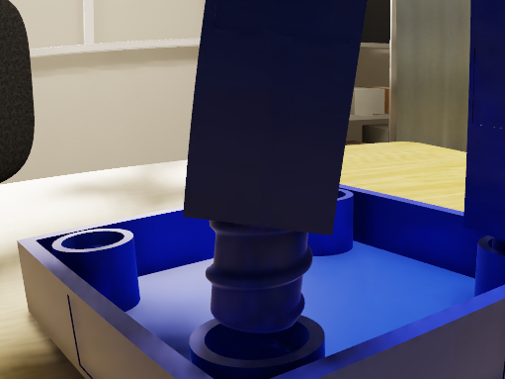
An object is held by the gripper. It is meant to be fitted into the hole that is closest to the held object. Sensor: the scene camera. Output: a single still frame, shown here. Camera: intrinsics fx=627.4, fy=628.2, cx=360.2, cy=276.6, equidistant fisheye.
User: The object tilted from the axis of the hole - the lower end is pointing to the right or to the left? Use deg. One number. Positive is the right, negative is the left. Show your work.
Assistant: Lower end at (254, 315)
50 mm back along its center line: (279, 92)
If it were straight, that would be at (245, 90)
The difference has a component of 33.5 px to the right
At about 4.82 px/mm, that's 33.5 / 4.82 = 7.0 mm
Its back end leans asin(7.0 / 50) = 8° that way, so its lower end points to the left
Answer: -8
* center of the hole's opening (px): (256, 336)
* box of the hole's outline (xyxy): [204, 315, 309, 360]
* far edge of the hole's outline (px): (255, 315)
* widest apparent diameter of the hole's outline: 106 px
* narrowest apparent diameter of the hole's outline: 44 px
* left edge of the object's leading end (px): (209, 311)
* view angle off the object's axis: 66°
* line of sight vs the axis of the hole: 65°
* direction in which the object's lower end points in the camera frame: [-0.15, 0.93, 0.33]
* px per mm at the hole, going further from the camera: 1.8
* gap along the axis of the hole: 5.4 mm
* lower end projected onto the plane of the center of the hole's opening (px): (255, 336)
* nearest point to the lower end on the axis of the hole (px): (255, 314)
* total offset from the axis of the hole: 0.5 mm
